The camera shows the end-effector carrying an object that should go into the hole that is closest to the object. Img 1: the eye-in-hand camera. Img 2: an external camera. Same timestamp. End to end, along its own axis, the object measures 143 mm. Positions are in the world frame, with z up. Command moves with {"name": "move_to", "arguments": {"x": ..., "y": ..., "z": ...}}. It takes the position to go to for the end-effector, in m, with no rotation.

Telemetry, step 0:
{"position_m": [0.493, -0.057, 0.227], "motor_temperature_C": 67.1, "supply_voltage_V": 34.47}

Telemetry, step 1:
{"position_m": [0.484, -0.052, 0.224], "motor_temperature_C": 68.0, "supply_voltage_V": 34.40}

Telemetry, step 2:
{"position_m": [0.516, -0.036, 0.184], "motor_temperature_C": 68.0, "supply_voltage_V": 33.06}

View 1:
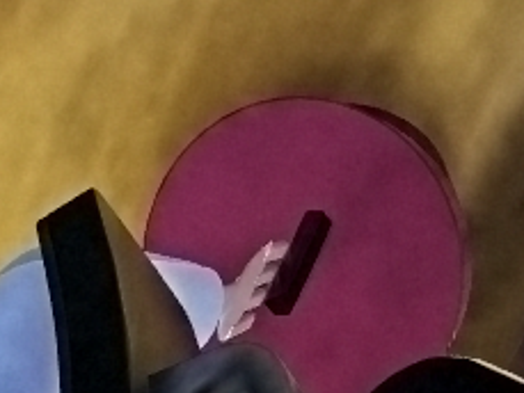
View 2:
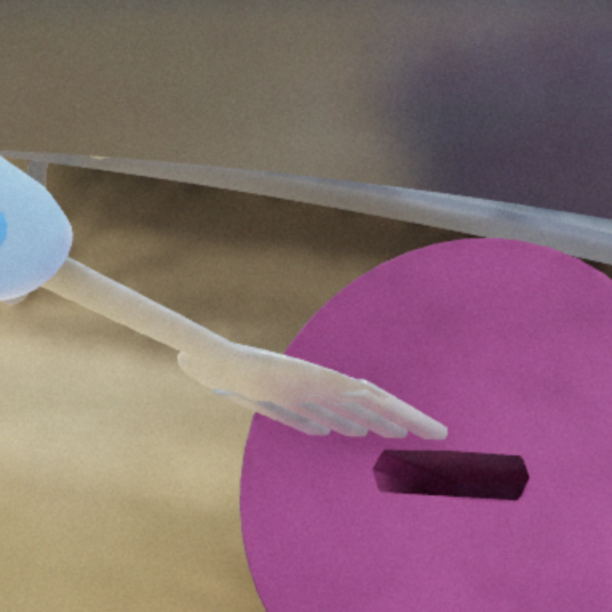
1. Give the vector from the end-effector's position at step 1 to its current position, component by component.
[0.032, 0.016, -0.040]
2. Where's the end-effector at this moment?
[0.516, -0.036, 0.184]
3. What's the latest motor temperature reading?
68.0 C
